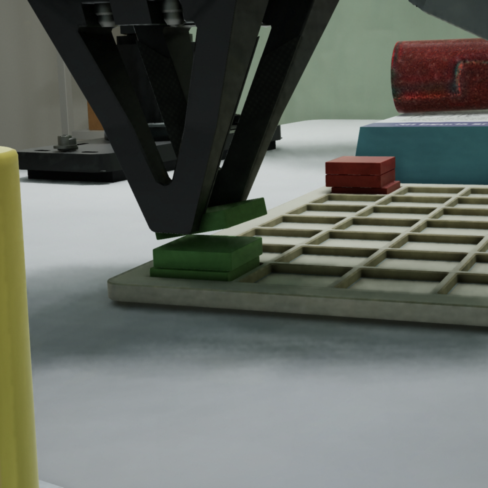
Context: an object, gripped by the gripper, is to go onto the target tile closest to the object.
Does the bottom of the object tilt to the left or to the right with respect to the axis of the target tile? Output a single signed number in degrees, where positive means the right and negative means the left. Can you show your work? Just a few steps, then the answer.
Bottom at (212, 227)
10 mm back along its center line: (205, 194)
If it were straight, that would be at (211, 194)
The difference has a component of 5.7 px to the left
At about 3.34 px/mm, that's 5.7 / 3.34 = 1.7 mm
Its back end leans asin(1.7 / 10) = 10° that way, so its bottom points to the right
Answer: 10
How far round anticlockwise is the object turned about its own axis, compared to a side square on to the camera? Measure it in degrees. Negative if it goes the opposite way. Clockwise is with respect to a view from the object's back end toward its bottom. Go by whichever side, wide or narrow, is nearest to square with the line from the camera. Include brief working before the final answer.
Across its bottom, its midline runs from (178, 232) to (248, 221)
Square to the camera, that would run from (172, 235) to (253, 218)
So it's rolled about 32° clockwise
Answer: -32
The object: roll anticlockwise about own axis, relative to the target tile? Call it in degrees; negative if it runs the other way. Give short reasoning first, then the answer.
Across its bottom, its midline runs from (178, 232) to (248, 221)
Matched to the target tile, that would run from (176, 233) to (250, 220)
So it's rolled about 7° clockwise
Answer: -7
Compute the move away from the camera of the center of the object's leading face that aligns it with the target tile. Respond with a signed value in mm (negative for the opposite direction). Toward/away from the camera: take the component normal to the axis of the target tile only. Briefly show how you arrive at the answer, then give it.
Bottom at (212, 227), target tile at (208, 242)
Gap along the axis ≈ 4.3 mm
Pushed straight on, it lands at (213, 241)
Its miss has a component of 1.5 px further from the camera
Scale that way ≈ 0.61 px/mm
Offset = 1.5 / 0.61 = 2.5 mm
Answer: -2.5
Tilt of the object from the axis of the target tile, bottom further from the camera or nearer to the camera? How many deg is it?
nearer, 6 degrees
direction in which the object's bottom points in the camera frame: [0.21, 0.97, 0.09]
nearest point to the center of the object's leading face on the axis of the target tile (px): (207, 228)
